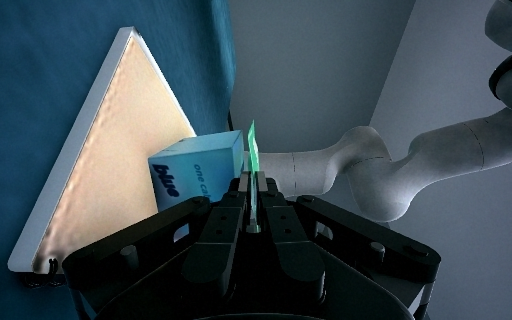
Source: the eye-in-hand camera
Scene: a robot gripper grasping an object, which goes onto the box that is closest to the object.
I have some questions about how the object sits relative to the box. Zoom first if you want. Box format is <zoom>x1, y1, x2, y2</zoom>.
<zoom>160, 100, 350, 290</zoom>
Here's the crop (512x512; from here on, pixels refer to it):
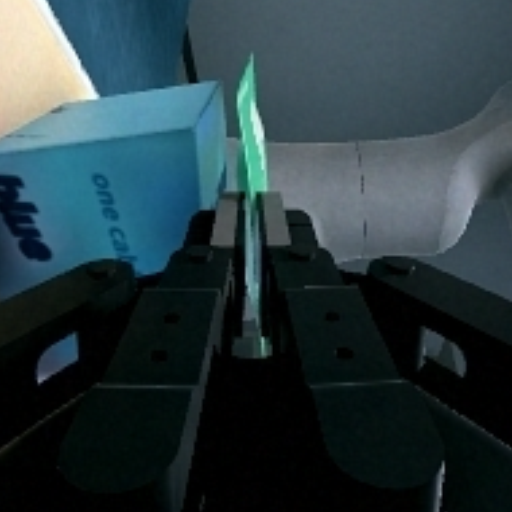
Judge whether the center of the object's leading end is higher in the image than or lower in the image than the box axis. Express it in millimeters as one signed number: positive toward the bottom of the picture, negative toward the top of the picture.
0.5
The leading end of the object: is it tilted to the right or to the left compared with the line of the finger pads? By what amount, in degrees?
Can't tell exactly from this view: probably between 97.0 degrees left and 53.0 degrees left. I'd look again from closer, or from another side.
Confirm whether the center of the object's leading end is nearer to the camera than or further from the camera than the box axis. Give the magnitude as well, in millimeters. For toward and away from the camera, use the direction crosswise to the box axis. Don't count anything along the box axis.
Can't tell exactly from this view: probably between 16.0 mm nearer and 14.0 mm further. I'd look again from closer, or from another side.
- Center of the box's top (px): (220, 203)
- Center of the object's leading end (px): (240, 203)
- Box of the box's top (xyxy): [193, 79, 237, 363]
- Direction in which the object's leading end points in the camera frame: [-1.00, 0.06, 0.05]
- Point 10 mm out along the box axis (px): (249, 201)
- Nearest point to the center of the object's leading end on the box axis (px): (240, 202)
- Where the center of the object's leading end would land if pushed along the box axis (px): (220, 204)
